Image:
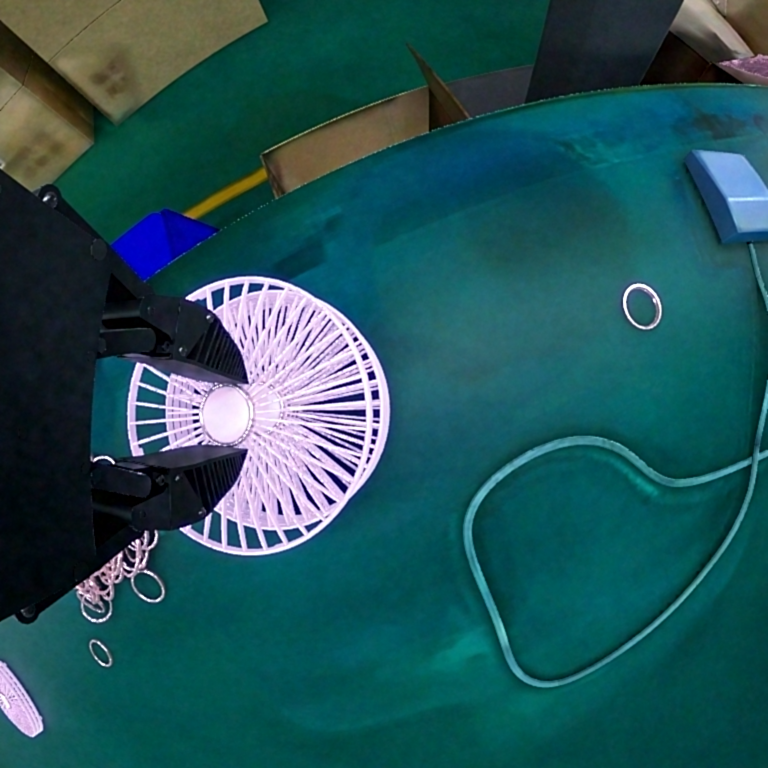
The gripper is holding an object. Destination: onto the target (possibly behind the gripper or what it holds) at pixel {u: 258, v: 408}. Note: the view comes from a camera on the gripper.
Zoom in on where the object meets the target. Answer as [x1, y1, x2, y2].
[90, 260, 510, 680]
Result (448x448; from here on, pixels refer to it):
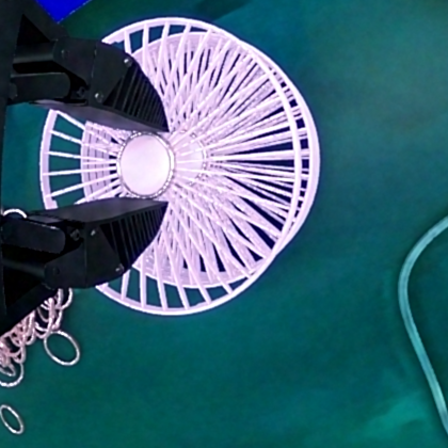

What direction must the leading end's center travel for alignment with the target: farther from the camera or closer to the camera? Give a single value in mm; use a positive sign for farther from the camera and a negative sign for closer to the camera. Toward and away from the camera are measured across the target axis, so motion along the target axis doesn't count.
-2

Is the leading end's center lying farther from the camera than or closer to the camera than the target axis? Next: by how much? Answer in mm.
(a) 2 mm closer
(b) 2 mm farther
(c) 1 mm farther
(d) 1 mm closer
b
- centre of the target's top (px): (179, 158)
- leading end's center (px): (156, 165)
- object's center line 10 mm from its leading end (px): (145, 165)
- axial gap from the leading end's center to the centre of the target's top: 23 mm
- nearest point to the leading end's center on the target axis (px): (159, 157)
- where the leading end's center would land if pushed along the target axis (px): (176, 166)
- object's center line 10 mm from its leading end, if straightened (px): (146, 165)
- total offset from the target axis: 4 mm
